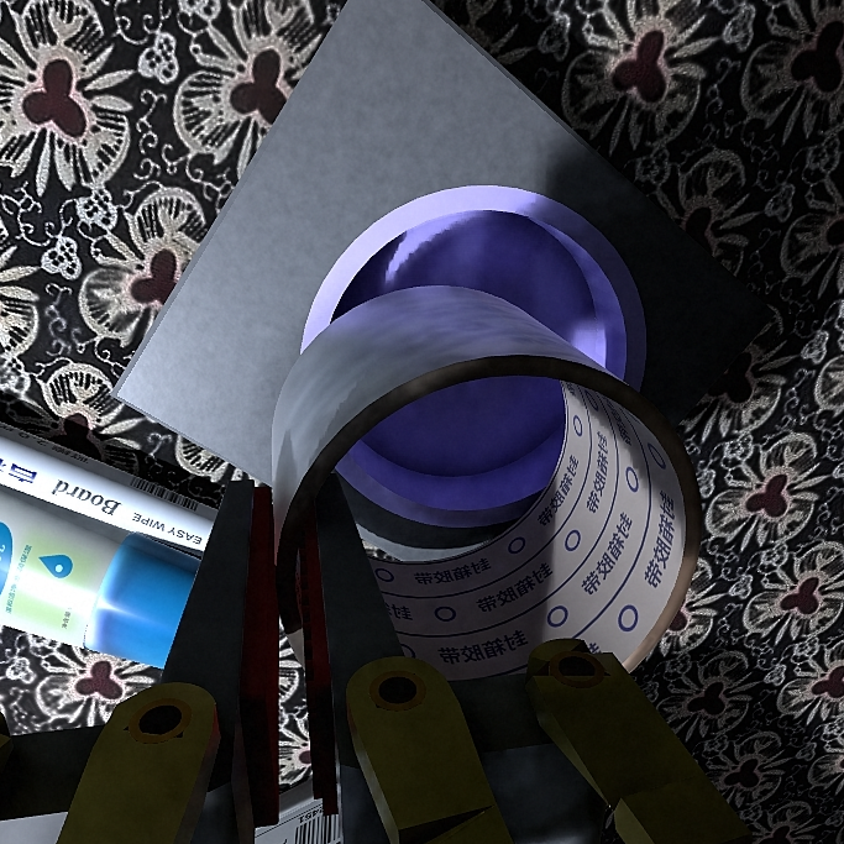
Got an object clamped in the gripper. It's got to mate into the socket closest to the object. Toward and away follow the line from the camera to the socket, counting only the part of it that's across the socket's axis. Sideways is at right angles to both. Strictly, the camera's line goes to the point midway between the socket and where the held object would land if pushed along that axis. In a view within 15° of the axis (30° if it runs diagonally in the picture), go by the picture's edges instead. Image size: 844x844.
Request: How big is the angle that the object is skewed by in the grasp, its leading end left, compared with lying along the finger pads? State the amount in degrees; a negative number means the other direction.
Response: 0

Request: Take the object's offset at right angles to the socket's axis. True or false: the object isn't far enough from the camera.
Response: False

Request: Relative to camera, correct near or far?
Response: Near

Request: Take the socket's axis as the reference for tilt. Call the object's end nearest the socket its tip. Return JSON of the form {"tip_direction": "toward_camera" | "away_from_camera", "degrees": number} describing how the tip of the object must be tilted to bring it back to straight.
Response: {"tip_direction": "away_from_camera", "degrees": 3}

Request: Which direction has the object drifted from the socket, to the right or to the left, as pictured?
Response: It has drifted to the left.

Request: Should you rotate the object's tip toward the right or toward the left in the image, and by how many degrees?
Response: Toward the right, 3°

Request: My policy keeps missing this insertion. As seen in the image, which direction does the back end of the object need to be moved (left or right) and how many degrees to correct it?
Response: Left, 3 degrees
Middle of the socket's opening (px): (477, 373)
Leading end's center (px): (430, 440)
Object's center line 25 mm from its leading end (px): (452, 483)
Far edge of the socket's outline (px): (534, 494)
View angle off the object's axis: 26 degrees
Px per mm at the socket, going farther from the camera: 3.6
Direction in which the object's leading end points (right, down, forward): [-0.19, -0.41, 0.89]
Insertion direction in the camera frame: [-0.12, -0.40, 0.91]
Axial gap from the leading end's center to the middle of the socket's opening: 8 mm
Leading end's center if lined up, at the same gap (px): (484, 382)
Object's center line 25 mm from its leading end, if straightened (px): (444, 482)
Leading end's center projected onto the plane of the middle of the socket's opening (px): (425, 428)
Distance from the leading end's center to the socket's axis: 20 mm
